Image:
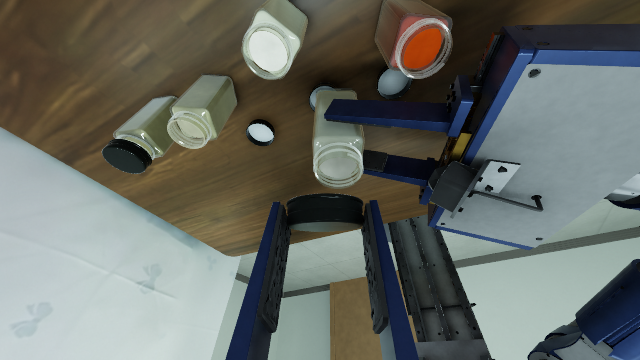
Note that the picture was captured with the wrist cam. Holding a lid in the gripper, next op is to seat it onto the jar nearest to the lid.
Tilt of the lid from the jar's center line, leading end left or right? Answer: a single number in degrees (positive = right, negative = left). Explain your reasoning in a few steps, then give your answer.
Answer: Leading end at [324, 203]
10 mm back along its center line: [325, 222]
If it were straight, that would be at [324, 219]
The difference has a component of 0.1 px right
At about 1.92 px/mm, that's 0.1 / 1.92 = 0.1 mm
Its back end leans asin(0.1 / 10) = 1° that way, so its leading end points left
Answer: -1
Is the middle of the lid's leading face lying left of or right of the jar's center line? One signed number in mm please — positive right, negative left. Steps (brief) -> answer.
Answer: Leading end at [324, 203], jar at [338, 174]
Gap along the axis ≈ 42.6 mm
Pushed straight on, it lands at [325, 153]
Its miss has a component of 12.8 px left
Scale that way ≈ 1.41 px/mm
Offset = 12.8 / 1.41 = 9.1 mm
Answer: -9.1
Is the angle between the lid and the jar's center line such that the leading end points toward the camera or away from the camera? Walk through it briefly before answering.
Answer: If it were straight, the lid would be seen about 53° from end-on
It's seen about 76° from end-on
Its back end leans 76 - 53 = 23° away from the camera, so its leading end points toward the camera
Answer: Toward
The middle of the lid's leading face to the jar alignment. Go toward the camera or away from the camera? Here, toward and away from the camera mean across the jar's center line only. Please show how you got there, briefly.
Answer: Leading end at [324, 203], jar at [338, 174]
Gap along the axis ≈ 42.6 mm
Pushed straight on, it lands at [325, 153]
Its miss has a component of 21.1 px toward the camera
Scale that way ≈ 1.03 px/mm
Offset = 21.1 / 1.03 = 20.5 mm
Answer: Away
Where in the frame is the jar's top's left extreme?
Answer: [314, 174]
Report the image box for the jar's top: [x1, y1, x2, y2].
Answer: [314, 155, 362, 189]
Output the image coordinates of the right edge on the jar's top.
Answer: [362, 173]
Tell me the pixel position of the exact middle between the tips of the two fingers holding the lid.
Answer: [325, 217]
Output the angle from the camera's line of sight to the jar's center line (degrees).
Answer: 45 deg
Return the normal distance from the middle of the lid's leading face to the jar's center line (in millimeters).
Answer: 22.4 mm
